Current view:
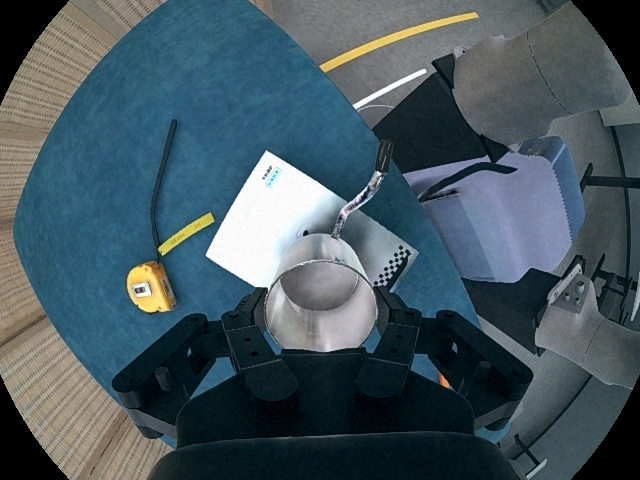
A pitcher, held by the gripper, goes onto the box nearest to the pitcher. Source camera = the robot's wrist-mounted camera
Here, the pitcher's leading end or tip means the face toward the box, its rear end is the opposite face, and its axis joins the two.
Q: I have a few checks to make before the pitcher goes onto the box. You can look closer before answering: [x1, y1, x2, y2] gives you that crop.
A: [170, 20, 540, 390]
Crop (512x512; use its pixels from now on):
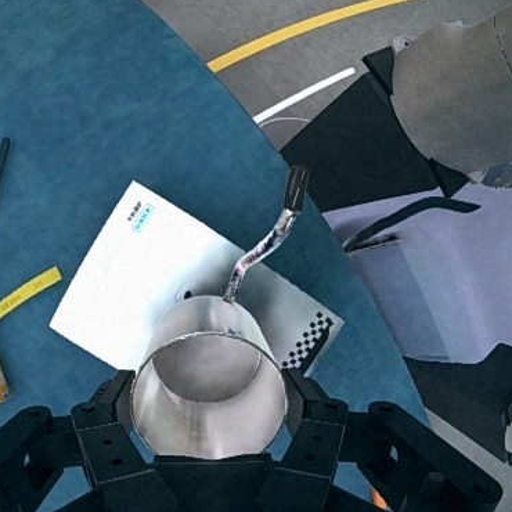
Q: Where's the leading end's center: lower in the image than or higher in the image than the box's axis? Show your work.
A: Leading end at (206, 351), box at (200, 325)
Gap along the axis ≈ 26.3 mm
Pushed straight on, it lands at (204, 340)
Its miss has a component of 14.8 px down in the image
Scale that way ≈ 1.39 px/mm
Offset = 14.8 / 1.39 = 10.6 mm
So: lower
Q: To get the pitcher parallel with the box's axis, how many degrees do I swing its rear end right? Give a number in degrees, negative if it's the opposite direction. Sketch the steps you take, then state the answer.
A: Leading end at (206, 351)
50 mm back along its center line: (208, 381)
If it were straight, that would be at (215, 382)
The difference has a component of 6.9 px left
At about 2.08 px/mm, that's 6.9 / 2.08 = 3.3 mm
Its rear end leans asin(3.3 / 50) = 4° that way, so its leading end points right
So: 4
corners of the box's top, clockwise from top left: (132, 179), (346, 321), (258, 444), (48, 326)
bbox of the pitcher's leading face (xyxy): [151, 295, 262, 402]
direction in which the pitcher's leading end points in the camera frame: [-0.01, -0.15, 0.99]
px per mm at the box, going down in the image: 1.4
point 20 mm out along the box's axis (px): (202, 332)
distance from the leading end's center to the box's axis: 10.9 mm
